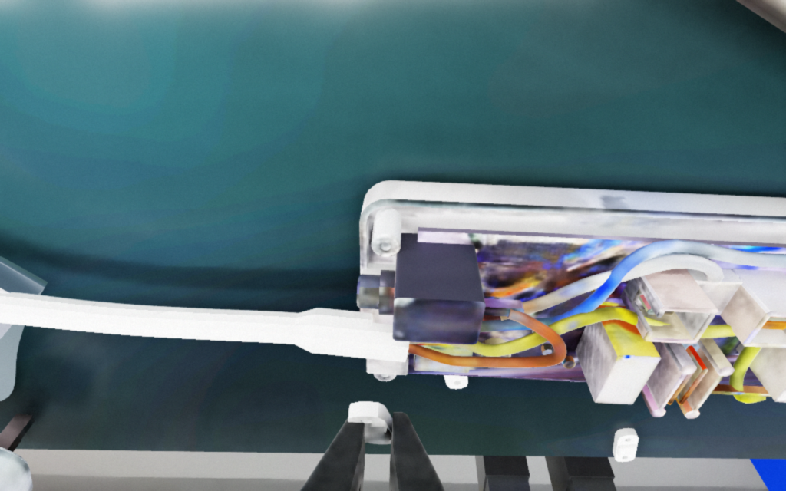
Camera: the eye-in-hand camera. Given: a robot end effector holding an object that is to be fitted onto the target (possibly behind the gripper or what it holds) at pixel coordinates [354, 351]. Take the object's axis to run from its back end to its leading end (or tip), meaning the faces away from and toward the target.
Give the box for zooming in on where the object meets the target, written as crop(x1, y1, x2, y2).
crop(250, 231, 510, 491)
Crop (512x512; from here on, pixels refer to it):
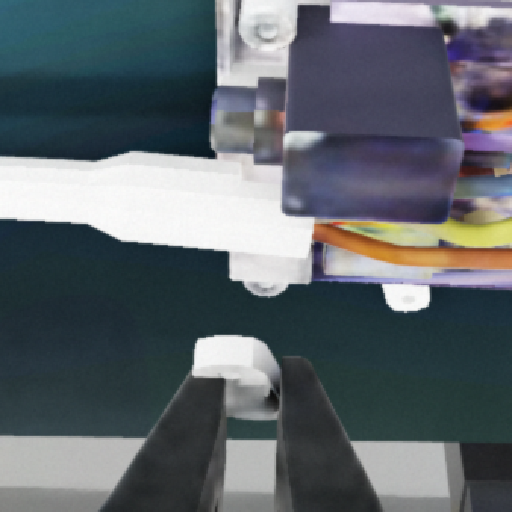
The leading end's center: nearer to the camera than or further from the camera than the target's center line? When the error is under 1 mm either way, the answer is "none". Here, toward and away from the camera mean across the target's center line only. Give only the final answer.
none
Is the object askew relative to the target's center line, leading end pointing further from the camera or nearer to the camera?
Nearer
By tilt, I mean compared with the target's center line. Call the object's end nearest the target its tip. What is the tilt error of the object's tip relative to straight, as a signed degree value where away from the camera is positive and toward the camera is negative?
-14.3°
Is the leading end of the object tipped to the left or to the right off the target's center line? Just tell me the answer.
Left
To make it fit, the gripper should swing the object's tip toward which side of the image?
Right
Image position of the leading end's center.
(245, 367)
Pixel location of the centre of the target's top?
(205, 237)
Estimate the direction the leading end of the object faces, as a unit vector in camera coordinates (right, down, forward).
[0.03, -0.78, 0.62]
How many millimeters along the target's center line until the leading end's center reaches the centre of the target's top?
17.6 mm
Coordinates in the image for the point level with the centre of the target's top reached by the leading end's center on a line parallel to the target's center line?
(255, 244)
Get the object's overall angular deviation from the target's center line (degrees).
14.4
